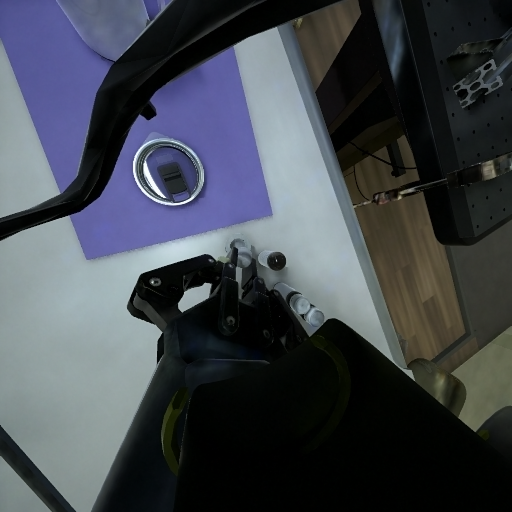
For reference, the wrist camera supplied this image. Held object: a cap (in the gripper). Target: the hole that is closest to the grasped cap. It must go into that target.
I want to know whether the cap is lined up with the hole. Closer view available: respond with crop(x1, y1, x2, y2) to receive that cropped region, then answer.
crop(200, 210, 300, 310)
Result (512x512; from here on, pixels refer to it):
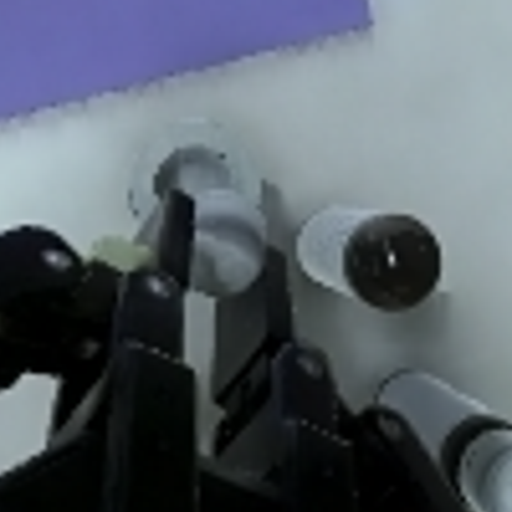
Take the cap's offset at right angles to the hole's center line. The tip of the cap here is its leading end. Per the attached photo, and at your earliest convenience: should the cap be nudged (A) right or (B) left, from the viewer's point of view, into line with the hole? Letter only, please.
B
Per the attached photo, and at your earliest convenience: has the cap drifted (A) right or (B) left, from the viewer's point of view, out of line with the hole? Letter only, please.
A
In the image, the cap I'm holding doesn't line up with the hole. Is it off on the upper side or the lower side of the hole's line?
lower
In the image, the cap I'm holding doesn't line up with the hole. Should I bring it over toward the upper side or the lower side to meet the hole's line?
upper
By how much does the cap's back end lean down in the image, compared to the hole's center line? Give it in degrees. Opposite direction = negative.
28
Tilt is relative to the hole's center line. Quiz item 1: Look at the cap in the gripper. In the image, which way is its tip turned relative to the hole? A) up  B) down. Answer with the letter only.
A
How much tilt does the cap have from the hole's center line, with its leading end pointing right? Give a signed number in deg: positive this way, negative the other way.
8
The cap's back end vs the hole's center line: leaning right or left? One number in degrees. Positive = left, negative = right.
8
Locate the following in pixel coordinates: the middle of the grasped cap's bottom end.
(220, 228)
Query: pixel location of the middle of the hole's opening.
(196, 186)
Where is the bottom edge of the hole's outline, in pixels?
(197, 227)
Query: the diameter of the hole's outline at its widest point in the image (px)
83 px
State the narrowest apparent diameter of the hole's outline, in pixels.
82 px
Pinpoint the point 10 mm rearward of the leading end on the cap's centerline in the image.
(219, 252)
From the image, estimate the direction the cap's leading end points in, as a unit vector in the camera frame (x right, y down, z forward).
[-0.04, -0.53, 0.85]
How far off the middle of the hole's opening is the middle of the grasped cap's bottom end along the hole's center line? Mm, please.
Can't tell exactly from nearly end-on: roughly 22 to 44 mm. A side view would help.
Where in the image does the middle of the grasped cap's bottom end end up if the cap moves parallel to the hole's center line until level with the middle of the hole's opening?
(207, 223)
